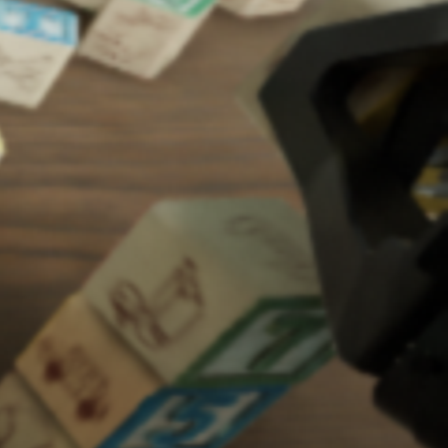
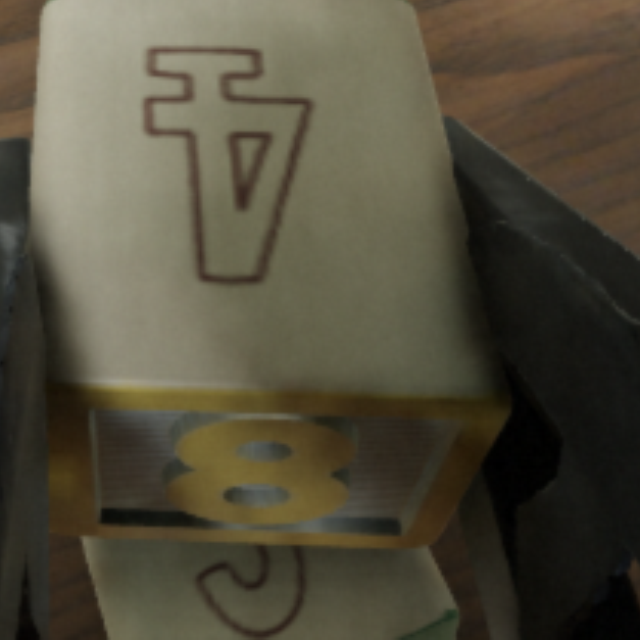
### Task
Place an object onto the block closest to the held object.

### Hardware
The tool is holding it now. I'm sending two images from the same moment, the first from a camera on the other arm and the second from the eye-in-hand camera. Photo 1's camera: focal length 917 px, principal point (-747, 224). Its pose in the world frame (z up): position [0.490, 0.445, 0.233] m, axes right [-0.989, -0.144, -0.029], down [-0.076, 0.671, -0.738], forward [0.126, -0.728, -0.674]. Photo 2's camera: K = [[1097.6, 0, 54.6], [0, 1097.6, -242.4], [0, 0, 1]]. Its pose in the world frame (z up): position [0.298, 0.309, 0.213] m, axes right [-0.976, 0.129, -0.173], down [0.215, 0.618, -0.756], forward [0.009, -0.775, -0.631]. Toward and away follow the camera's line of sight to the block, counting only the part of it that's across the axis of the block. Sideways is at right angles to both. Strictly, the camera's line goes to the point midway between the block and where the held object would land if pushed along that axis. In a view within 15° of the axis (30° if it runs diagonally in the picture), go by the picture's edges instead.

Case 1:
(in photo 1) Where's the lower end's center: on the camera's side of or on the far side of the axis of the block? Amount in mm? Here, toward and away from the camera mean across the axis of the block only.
4.9 mm to the far side
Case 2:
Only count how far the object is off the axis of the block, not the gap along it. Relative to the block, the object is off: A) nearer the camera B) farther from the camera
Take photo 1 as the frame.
B
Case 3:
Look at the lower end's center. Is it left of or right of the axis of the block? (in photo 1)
left
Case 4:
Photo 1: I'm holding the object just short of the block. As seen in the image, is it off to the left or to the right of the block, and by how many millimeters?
To the left, 2.5 mm
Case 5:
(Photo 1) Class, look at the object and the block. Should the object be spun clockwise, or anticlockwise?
anticlockwise
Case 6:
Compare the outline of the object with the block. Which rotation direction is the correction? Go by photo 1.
Counterclockwise
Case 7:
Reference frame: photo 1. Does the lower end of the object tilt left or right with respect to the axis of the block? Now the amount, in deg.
6° left
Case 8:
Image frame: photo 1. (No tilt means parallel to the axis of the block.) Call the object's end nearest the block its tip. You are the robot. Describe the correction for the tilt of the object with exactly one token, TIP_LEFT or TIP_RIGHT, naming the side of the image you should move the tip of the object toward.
TIP_RIGHT
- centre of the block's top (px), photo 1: (275, 243)
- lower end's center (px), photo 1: (339, 156)
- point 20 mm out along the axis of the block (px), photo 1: (347, 170)
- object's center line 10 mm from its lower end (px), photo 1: (385, 117)
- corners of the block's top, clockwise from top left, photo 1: (153, 198), (283, 194), (411, 292), (266, 297)
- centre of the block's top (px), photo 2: (231, 489)
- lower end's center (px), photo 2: (222, 342)
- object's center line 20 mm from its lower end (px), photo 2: (235, 231)
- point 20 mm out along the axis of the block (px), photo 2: (214, 409)
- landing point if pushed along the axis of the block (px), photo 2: (237, 426)
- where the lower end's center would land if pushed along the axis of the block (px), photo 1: (269, 227)
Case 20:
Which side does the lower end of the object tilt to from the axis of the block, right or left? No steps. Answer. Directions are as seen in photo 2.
left
